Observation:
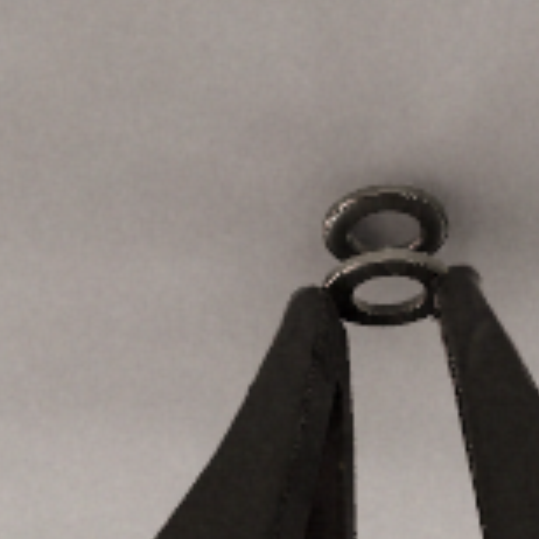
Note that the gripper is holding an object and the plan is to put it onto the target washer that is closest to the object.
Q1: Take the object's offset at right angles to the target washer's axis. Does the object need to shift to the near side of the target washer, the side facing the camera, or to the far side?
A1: near

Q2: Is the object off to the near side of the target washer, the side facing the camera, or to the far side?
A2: far

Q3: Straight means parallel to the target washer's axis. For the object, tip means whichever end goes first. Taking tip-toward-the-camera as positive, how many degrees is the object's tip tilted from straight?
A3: 3 degrees

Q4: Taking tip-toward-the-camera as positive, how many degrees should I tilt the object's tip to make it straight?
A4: -3 degrees

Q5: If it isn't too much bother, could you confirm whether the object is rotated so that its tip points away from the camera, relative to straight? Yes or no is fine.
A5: No
